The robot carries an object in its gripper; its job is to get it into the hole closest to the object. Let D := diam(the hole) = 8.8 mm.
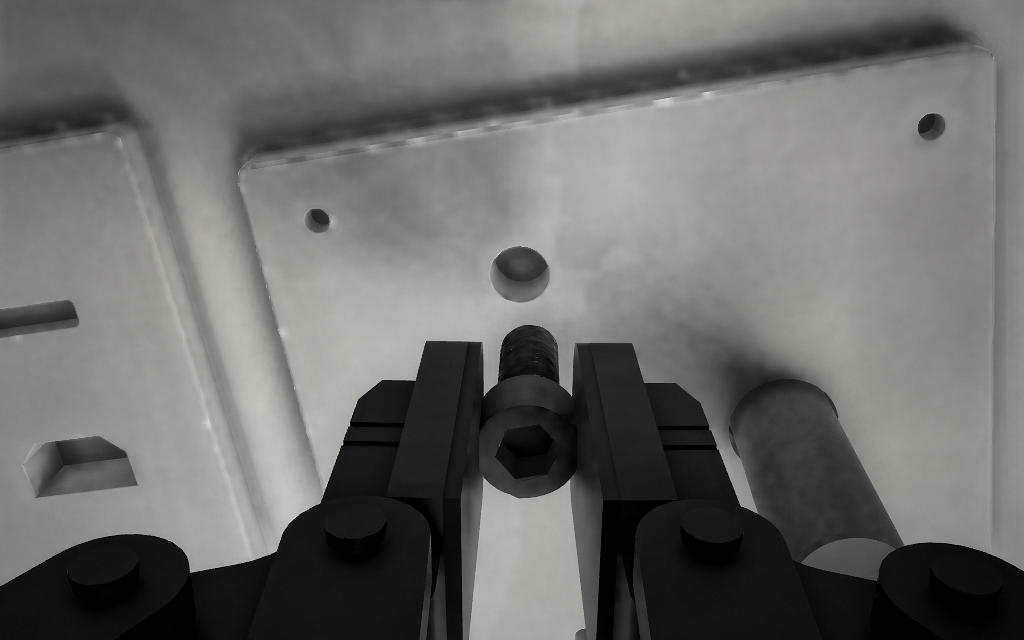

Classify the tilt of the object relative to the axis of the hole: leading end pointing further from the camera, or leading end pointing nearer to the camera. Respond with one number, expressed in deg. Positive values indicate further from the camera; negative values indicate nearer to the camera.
-1

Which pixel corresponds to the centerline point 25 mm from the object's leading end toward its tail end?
(527, 438)

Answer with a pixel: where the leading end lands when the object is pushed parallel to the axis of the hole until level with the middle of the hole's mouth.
(532, 313)

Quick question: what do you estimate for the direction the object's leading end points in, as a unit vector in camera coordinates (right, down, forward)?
[0.02, -0.39, 0.92]

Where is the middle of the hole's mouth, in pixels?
(519, 274)

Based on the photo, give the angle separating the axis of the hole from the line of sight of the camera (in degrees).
20°

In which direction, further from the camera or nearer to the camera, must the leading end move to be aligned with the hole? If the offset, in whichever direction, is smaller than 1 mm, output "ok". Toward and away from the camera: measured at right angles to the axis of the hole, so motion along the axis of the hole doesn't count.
Nearer

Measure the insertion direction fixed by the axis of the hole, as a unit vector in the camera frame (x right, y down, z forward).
[0.05, -0.38, 0.92]

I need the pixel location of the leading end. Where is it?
(529, 350)

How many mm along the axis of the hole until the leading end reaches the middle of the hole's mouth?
14 mm
